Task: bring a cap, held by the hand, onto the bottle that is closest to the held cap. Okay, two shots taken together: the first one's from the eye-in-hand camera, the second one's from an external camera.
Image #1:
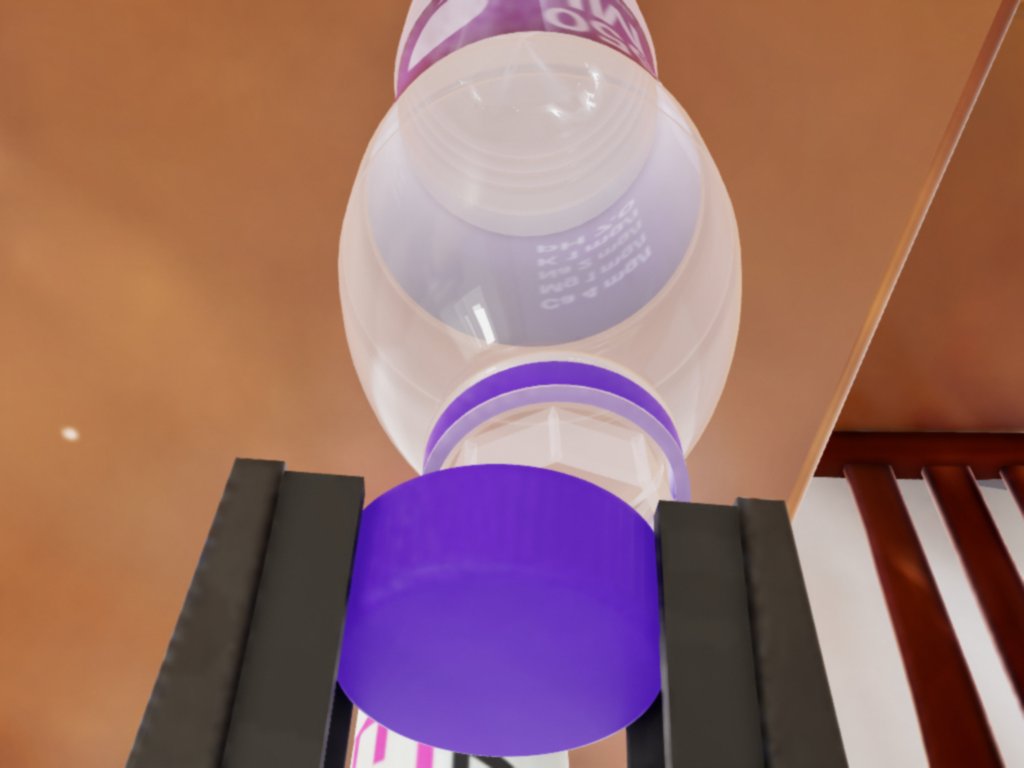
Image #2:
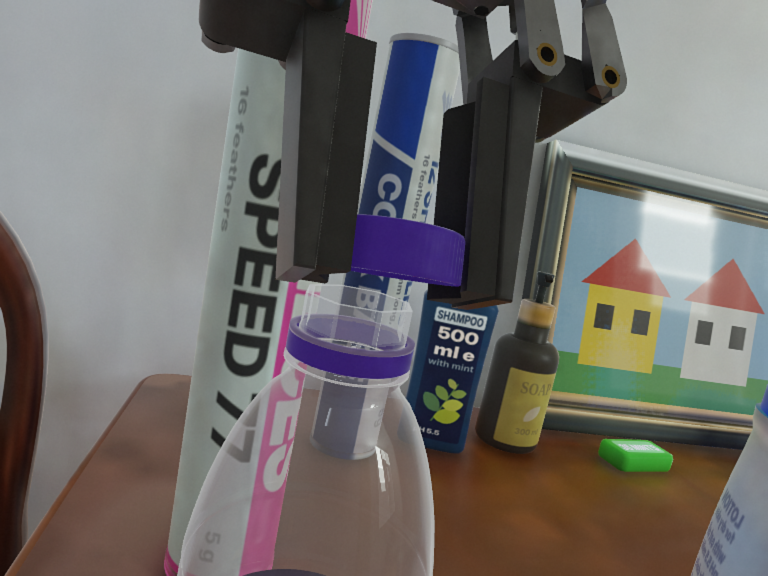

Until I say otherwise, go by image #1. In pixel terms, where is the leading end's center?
(502, 573)

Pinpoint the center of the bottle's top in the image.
(558, 553)

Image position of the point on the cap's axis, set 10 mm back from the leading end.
(498, 659)

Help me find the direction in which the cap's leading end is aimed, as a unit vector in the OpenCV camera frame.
[0.03, -0.67, 0.74]

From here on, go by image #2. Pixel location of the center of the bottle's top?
(359, 297)

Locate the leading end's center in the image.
(392, 275)

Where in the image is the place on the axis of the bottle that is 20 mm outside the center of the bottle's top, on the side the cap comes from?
(375, 216)

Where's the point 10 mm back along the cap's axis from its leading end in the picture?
(399, 234)

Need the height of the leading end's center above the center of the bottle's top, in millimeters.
6.9 mm

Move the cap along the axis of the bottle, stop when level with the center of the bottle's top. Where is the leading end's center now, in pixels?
(387, 303)

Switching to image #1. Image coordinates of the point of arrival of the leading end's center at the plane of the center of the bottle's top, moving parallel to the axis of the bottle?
(502, 530)

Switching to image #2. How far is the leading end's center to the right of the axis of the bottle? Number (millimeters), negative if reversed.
6.9

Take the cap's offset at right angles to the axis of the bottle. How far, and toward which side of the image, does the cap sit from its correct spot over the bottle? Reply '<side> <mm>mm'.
right 6.9mm

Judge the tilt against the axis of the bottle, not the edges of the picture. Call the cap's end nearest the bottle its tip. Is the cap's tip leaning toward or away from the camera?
It's leaning toward the camera.

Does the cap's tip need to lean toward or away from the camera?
It needs to lean away from the camera.

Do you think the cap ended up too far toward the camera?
Yes

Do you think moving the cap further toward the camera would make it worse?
Yes

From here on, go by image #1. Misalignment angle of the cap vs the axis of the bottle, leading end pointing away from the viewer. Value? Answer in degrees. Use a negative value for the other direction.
-10.2

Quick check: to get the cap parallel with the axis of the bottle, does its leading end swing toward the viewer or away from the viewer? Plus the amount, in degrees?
away, 10.2°
